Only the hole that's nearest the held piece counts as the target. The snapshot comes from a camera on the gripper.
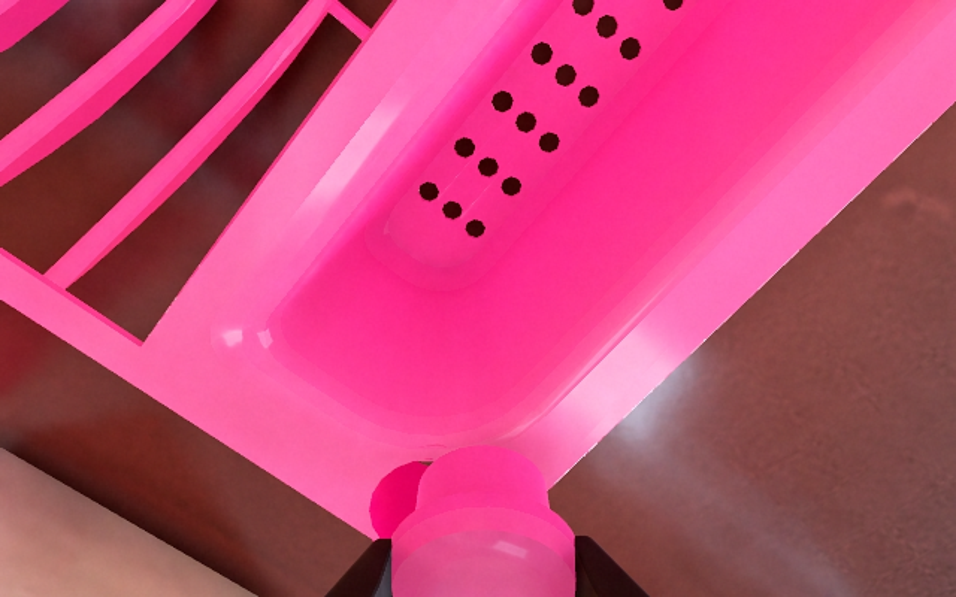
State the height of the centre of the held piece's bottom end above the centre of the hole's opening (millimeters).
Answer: 6.4
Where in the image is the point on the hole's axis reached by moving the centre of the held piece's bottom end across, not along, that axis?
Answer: (433, 535)
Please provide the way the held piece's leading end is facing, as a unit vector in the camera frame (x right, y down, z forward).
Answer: [0.00, -0.50, 0.87]
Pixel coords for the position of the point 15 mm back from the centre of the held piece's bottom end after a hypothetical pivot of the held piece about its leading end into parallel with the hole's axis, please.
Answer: (483, 555)
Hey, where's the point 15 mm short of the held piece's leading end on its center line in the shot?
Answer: (483, 566)
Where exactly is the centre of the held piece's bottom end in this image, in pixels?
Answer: (482, 494)
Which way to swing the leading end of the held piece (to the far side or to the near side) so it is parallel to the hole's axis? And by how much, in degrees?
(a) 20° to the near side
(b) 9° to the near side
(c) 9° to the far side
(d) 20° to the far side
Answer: c
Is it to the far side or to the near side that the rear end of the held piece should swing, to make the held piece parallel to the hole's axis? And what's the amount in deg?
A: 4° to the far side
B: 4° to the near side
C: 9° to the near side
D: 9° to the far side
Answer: C
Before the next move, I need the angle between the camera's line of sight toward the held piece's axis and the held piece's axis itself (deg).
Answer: 45
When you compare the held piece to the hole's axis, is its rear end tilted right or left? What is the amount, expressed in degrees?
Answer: 0°
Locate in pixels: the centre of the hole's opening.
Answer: (435, 512)
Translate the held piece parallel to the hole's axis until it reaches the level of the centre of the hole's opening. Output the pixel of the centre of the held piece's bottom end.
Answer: (482, 472)
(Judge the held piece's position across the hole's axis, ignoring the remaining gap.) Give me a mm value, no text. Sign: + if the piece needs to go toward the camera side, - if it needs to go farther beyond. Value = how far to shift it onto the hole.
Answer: -9.0
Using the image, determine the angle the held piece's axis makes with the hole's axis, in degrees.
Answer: 9
